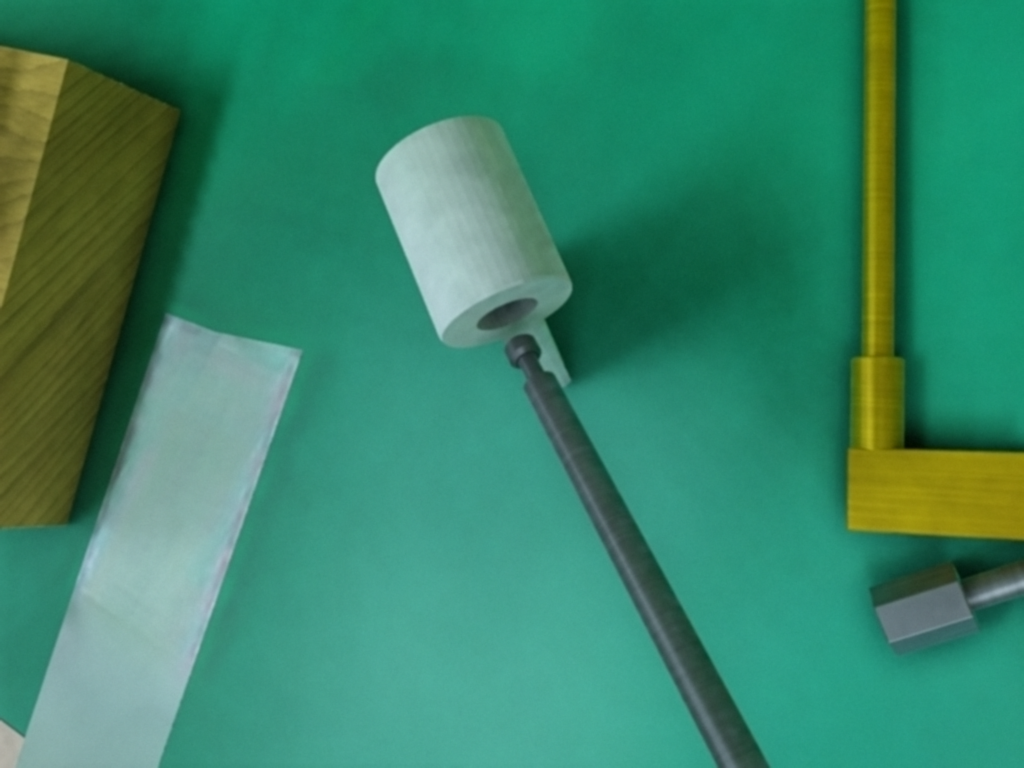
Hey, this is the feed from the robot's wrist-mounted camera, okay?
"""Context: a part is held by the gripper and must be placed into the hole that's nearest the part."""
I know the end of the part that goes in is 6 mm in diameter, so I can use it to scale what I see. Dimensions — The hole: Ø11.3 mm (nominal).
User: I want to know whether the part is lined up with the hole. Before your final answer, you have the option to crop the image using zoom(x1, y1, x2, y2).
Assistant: zoom(390, 230, 650, 490)
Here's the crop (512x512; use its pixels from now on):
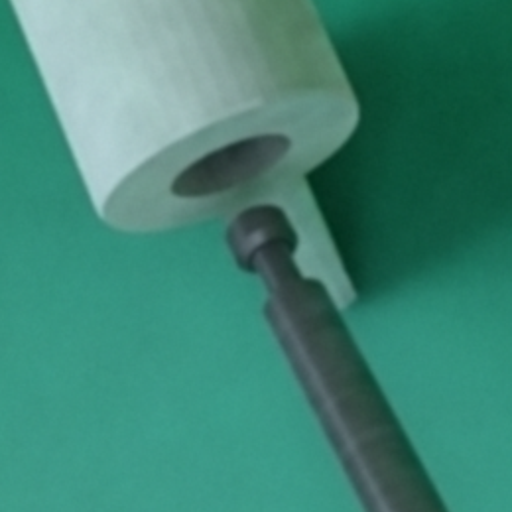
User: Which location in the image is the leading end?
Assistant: (253, 223)
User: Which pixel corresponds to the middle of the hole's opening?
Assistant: (231, 166)
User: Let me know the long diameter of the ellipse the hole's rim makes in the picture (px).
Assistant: 130
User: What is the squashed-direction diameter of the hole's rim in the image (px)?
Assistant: 41
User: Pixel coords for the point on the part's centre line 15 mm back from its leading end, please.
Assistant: (316, 341)
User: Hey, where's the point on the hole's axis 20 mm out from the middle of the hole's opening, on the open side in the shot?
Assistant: (320, 374)
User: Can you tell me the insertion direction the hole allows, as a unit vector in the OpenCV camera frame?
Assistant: [-0.38, -0.89, 0.26]
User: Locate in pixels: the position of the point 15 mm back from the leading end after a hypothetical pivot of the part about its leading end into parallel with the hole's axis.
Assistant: (317, 373)
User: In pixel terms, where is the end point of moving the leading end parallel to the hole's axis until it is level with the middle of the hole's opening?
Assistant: (239, 191)
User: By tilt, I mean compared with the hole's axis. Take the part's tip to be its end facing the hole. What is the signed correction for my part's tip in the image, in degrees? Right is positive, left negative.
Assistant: 4°
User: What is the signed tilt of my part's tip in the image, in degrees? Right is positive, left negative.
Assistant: -4°
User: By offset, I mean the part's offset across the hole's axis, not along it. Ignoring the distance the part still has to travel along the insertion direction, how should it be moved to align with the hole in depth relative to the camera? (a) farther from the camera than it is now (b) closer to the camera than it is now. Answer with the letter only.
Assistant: b
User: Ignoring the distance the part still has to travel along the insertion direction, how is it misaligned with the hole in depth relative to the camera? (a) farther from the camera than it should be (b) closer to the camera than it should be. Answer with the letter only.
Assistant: a
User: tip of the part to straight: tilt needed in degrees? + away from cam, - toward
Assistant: -24°
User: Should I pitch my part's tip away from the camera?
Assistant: No.
